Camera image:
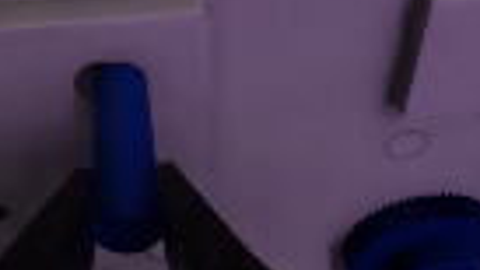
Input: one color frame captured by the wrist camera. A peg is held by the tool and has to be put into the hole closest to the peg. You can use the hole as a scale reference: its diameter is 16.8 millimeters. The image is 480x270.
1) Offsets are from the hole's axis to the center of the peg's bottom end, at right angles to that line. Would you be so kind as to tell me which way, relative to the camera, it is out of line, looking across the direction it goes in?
Toward the camera
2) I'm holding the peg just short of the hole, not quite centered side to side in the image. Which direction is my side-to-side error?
Rightward.
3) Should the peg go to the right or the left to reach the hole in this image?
The left
